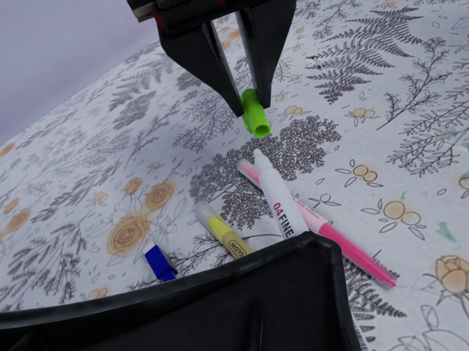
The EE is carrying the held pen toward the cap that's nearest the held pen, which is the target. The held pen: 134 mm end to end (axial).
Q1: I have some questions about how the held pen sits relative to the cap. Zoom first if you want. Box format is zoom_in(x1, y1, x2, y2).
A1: zoom_in(180, 70, 300, 190)
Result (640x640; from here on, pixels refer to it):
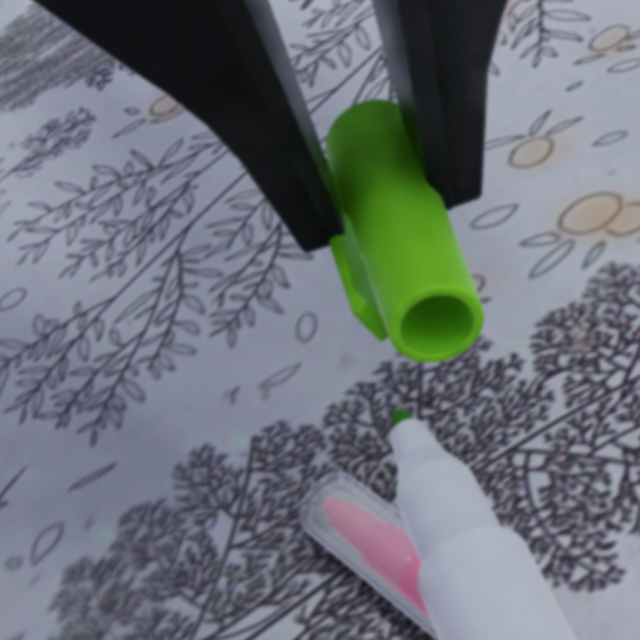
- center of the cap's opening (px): (436, 325)
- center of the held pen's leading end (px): (397, 410)
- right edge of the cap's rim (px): (471, 313)
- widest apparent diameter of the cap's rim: 74 px
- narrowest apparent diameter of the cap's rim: 57 px
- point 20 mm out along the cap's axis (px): (475, 437)
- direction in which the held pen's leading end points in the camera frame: [-0.23, -0.66, 0.72]
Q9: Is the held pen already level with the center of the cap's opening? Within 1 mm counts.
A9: no
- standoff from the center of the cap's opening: 26.3 mm
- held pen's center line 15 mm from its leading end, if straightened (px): (428, 514)
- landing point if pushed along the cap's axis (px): (351, 259)
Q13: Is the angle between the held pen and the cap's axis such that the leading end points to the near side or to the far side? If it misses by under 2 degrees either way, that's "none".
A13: none
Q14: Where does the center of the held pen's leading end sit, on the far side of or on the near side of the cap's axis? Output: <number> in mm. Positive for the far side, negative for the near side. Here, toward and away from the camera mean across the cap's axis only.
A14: -12.5
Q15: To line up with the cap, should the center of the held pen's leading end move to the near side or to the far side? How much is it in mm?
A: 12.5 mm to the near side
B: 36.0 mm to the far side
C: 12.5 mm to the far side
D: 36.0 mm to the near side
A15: C
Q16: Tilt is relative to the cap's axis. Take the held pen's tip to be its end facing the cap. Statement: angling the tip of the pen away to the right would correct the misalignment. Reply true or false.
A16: true
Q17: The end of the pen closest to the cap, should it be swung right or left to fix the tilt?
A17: It should be swung right.
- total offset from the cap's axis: 14.2 mm
